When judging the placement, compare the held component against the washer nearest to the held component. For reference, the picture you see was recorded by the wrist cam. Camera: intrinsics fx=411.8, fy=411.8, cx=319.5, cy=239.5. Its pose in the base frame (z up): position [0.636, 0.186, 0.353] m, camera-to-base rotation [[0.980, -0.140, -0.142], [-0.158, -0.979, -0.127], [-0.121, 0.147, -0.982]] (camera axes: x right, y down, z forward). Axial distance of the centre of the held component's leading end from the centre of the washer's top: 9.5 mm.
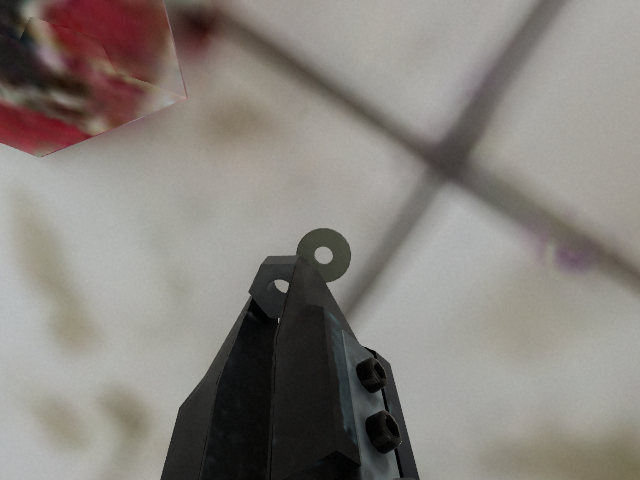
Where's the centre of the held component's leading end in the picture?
(287, 280)

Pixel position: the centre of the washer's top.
(323, 256)

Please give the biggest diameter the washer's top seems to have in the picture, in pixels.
56

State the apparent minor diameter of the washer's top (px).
54

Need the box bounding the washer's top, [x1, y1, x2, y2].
[296, 228, 350, 283]

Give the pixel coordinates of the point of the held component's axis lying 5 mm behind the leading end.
(282, 288)

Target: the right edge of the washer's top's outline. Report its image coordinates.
(351, 256)

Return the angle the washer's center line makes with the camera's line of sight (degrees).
13

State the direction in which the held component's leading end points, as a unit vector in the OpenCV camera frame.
[0.16, -0.30, 0.94]

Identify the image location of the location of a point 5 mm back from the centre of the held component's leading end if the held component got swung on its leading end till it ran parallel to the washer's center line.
(283, 285)

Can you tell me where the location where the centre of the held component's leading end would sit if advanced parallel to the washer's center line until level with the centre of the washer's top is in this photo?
(293, 272)

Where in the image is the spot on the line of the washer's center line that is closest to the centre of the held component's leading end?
(319, 262)

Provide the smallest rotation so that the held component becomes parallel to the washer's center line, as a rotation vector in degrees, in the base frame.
[-9, 4, 0]

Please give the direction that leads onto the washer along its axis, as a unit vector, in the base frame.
[0.00, 0.00, -1.00]

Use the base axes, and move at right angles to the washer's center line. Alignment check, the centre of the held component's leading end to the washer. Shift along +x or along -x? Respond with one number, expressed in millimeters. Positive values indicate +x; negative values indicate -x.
9.3

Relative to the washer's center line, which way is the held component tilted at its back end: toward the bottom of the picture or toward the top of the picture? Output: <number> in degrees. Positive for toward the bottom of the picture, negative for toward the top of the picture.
9

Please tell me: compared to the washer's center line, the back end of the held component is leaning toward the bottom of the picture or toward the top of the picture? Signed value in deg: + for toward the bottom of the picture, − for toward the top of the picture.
9

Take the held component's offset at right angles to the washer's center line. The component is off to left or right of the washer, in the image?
Left

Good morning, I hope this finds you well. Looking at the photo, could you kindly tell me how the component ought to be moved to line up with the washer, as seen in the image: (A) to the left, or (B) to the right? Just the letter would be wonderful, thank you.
B

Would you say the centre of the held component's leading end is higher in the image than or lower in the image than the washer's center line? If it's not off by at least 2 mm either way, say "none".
Lower

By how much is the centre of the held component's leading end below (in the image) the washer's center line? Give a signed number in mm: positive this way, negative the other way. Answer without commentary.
5.1

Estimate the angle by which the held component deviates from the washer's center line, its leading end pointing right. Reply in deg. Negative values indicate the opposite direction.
2

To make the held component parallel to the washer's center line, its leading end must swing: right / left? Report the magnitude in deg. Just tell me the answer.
2° left

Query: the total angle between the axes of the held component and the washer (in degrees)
9
